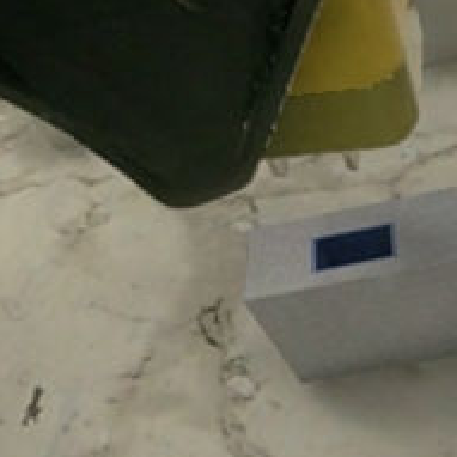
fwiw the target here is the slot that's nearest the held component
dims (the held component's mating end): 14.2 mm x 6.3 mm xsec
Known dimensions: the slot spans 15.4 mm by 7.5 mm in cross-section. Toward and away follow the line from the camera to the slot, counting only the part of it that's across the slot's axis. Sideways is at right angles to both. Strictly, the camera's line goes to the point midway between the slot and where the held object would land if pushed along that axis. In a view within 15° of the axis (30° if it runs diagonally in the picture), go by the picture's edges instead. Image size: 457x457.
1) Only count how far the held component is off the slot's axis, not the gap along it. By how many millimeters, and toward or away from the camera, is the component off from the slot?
1.8 mm toward the camera.
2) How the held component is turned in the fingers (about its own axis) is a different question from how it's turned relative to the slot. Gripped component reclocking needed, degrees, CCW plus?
+9°
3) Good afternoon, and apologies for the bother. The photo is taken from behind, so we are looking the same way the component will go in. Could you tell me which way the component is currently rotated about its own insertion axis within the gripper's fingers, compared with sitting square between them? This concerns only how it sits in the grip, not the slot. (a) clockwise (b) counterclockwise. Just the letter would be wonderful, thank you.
a
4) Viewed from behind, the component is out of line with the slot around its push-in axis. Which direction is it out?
Clockwise
